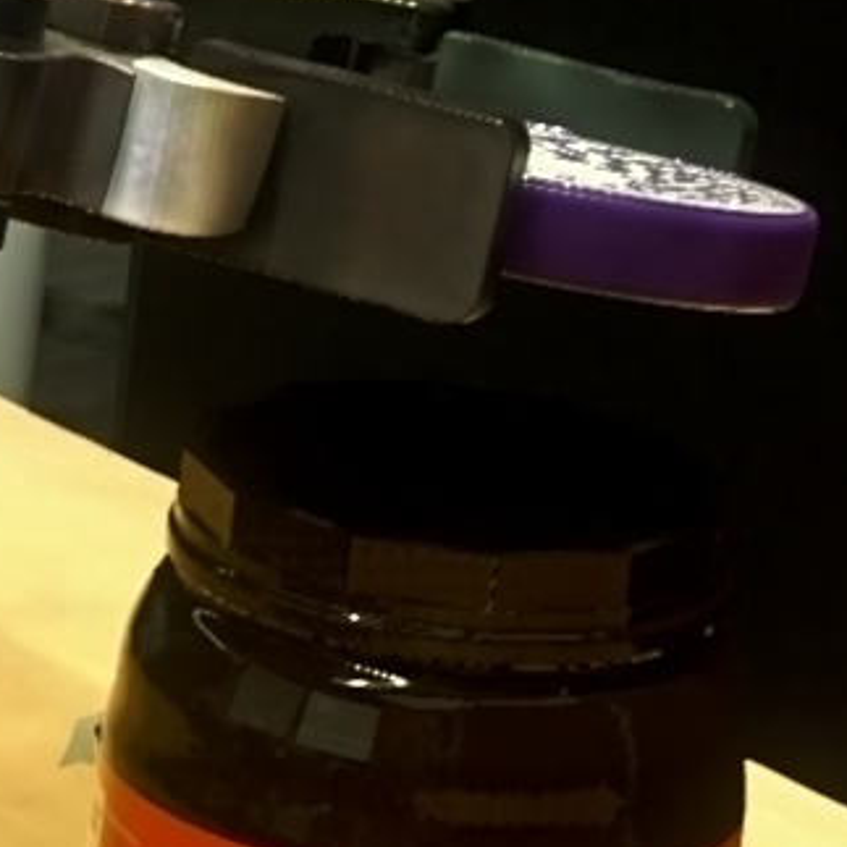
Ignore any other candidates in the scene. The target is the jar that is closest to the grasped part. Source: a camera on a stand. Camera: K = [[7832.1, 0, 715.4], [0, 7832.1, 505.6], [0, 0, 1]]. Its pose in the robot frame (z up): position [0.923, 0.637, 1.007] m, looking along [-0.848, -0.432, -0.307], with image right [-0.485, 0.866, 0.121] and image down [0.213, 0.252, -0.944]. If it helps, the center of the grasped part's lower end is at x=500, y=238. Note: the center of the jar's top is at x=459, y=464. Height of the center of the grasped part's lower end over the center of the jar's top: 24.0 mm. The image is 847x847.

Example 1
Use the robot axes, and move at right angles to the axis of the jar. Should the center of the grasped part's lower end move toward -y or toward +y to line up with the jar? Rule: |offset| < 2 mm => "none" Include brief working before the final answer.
Move to the right ≈ -1.5 mm, along [-0.48, 0.87, 0.00]
Move away from the viewer ≈ -5.7 mm, along [-0.87, -0.48, 0.00]
y: -1.5 × 0.87 + -5.7 × -0.48 = 1.4 mm
Final answer: none
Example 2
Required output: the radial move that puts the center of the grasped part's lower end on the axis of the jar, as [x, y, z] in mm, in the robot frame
[5.7, 1.5, 0.0]
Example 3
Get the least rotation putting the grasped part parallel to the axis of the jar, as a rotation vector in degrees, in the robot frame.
[0, 11, 0]
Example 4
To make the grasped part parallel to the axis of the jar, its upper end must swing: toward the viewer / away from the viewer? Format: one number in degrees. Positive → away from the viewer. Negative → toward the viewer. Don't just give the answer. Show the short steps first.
Leading end at x=500, y=238
10 mm back along its center line: x=519, y=148
If it were straight, that would be at x=511, y=149
The difference has a component of 4.2 px away from the viewer
At about 2.49 px/mm, that's 4.2 / 2.49 = 1.7 mm
Its upper end leans asin(1.7 / 10) = 10° that way, so its leading end points toward the viewer
Final answer: -10
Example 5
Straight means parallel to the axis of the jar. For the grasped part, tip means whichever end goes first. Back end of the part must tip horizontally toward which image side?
Left
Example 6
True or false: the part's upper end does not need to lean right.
true
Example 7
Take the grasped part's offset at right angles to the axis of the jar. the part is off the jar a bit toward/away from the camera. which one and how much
away, 5.7 mm
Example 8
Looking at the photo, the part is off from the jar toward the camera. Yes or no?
No
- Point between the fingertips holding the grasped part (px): x=667, y=229
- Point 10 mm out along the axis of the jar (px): x=470, y=376
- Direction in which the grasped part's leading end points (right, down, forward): [-0.21, 0.97, 0.14]
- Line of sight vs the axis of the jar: 72°
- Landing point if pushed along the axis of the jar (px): x=475, y=450
